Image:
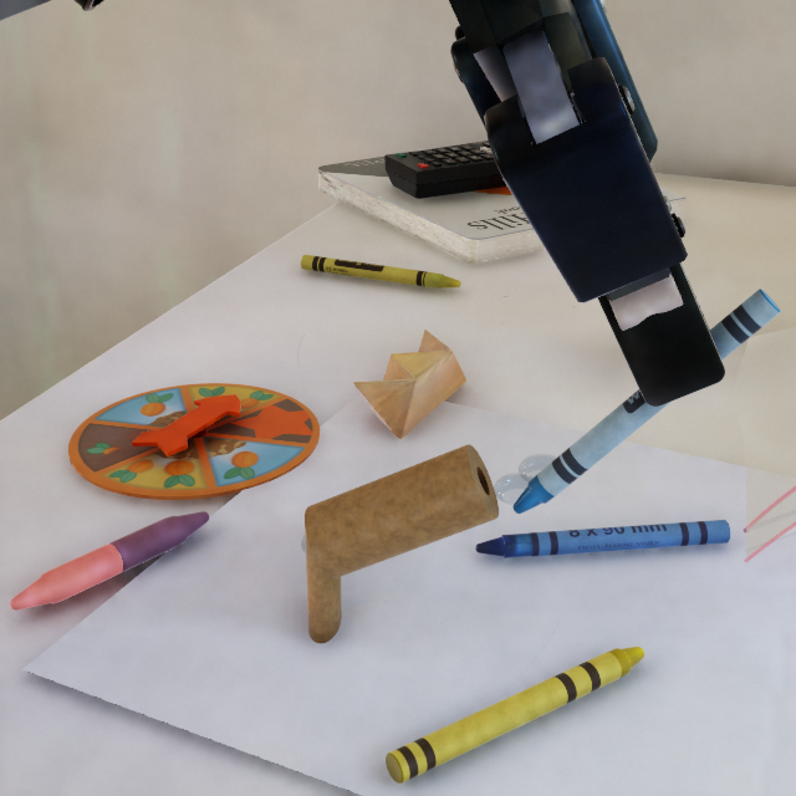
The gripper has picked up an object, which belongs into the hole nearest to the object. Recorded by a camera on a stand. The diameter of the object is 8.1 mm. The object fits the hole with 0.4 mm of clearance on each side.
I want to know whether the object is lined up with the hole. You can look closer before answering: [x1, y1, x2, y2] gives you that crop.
[420, 420, 630, 630]
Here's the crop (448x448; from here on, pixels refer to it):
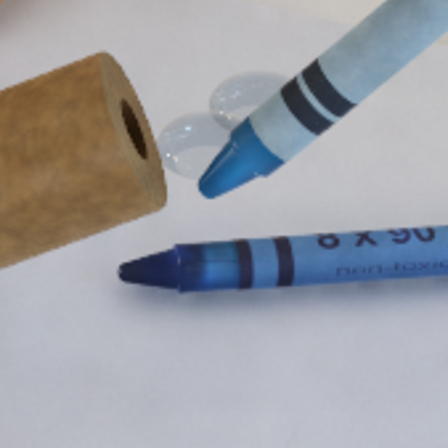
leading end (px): (201, 193)
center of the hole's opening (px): (133, 129)
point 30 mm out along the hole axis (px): (345, 49)
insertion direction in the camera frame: [-0.90, 0.36, 0.24]
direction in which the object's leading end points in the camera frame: [-0.69, 0.63, 0.36]
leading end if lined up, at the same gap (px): (167, 116)
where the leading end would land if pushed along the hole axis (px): (168, 205)
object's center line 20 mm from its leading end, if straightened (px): (342, 141)

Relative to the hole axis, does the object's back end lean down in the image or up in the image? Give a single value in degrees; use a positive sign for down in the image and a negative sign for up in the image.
-18

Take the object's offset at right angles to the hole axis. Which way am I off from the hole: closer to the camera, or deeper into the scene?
Deeper into the scene.

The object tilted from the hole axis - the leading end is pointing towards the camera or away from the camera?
away

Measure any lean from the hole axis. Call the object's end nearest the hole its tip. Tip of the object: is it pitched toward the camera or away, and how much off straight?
Away, 11°
